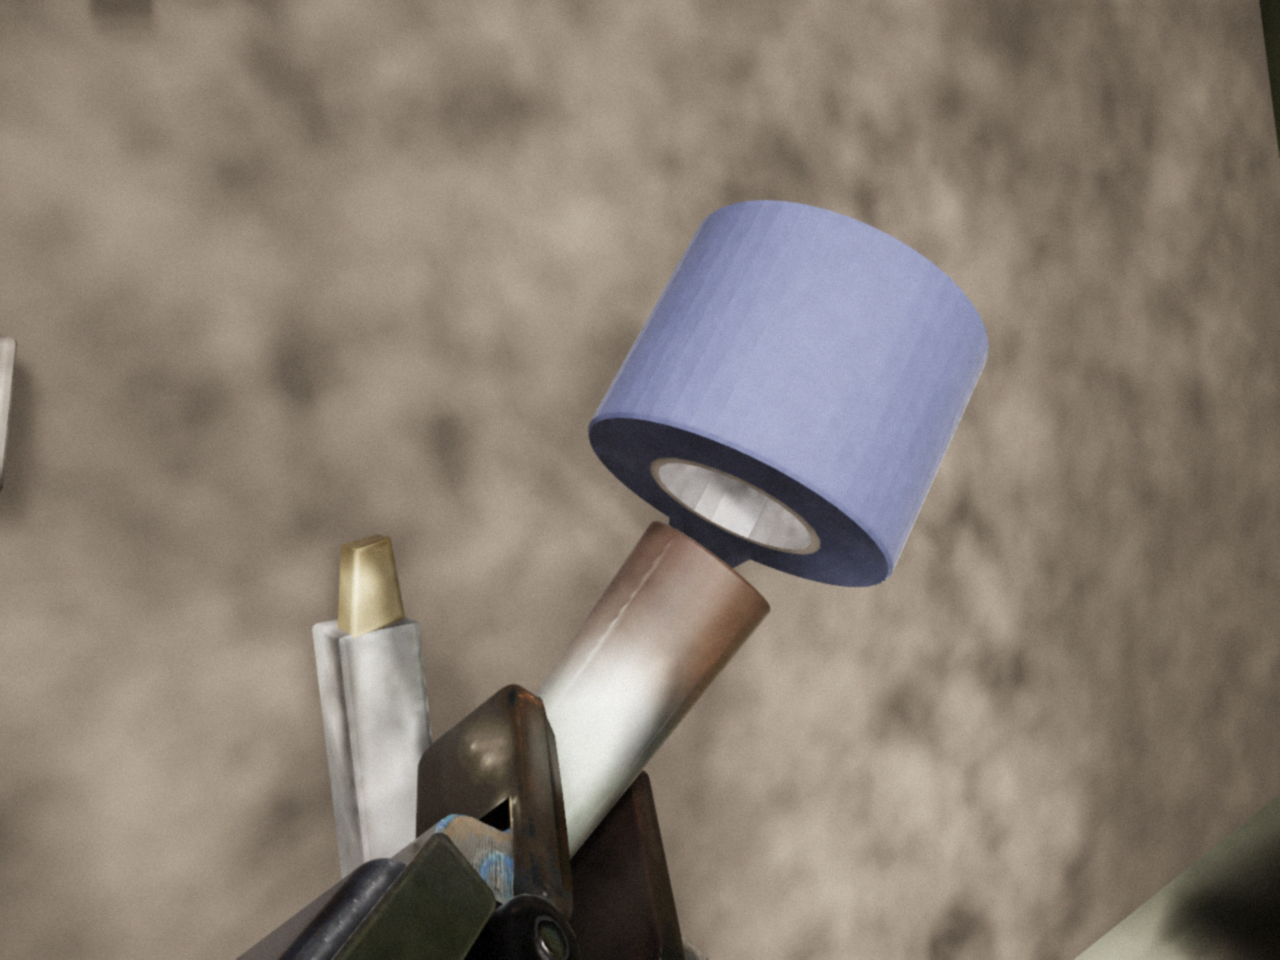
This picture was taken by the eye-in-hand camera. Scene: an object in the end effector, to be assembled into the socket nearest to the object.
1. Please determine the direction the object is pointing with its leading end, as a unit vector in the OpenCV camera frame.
[0.60, -0.78, 0.15]
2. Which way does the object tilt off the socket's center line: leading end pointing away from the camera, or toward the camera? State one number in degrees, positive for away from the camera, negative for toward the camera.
-6
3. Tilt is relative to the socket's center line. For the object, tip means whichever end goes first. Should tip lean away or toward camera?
away
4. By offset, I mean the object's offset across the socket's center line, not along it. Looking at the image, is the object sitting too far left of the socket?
No
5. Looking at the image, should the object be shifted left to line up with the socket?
Yes
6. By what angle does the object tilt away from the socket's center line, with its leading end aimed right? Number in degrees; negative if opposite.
10
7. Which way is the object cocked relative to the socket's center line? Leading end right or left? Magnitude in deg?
10° right
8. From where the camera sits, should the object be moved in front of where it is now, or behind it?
in front
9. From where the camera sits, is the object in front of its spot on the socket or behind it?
behind
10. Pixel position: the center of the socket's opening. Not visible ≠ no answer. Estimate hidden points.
[733, 507]
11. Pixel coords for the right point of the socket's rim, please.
[810, 545]
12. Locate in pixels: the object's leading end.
[711, 564]
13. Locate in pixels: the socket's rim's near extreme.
[744, 484]
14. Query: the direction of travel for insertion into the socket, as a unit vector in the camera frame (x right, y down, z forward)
[0.45, -0.85, 0.26]
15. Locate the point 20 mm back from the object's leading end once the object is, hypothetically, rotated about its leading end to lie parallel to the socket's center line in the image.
[653, 682]
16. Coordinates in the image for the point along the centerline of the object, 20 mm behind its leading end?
[632, 670]
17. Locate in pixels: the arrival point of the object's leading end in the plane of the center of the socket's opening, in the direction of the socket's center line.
[735, 517]
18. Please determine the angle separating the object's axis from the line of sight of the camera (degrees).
83
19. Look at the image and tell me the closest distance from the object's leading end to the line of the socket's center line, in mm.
4.4
